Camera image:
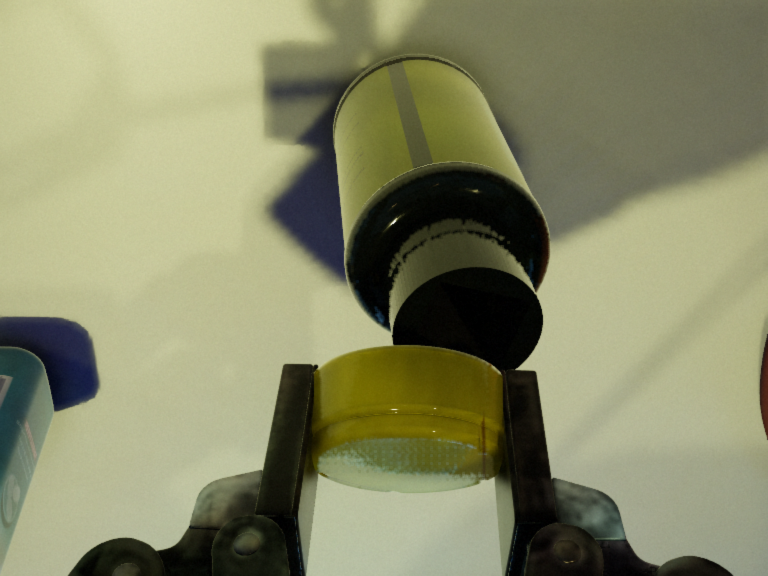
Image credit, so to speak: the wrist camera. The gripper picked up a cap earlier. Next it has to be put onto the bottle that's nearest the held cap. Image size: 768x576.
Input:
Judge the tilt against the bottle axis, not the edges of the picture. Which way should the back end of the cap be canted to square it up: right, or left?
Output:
It should be canted right.
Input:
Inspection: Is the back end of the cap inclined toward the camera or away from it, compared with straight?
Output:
The back end is inclined 25° away from the camera.
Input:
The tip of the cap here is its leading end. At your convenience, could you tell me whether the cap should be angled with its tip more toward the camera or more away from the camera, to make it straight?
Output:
Away
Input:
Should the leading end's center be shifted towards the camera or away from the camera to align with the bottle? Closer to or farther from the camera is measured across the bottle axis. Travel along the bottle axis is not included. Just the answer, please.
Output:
towards
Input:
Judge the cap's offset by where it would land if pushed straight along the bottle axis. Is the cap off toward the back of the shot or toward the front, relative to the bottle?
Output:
Toward the back
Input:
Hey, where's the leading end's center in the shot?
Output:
(407, 386)
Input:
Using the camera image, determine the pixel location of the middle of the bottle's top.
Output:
(467, 330)
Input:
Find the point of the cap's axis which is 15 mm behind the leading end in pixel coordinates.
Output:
(406, 457)
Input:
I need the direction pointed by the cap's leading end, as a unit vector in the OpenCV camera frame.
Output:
[0.02, -0.87, 0.49]
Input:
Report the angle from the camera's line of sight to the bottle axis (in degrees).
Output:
39°
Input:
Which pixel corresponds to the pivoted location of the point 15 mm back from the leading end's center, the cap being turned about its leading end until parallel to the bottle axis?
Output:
(416, 438)
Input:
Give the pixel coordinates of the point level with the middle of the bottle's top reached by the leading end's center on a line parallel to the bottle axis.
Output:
(402, 354)
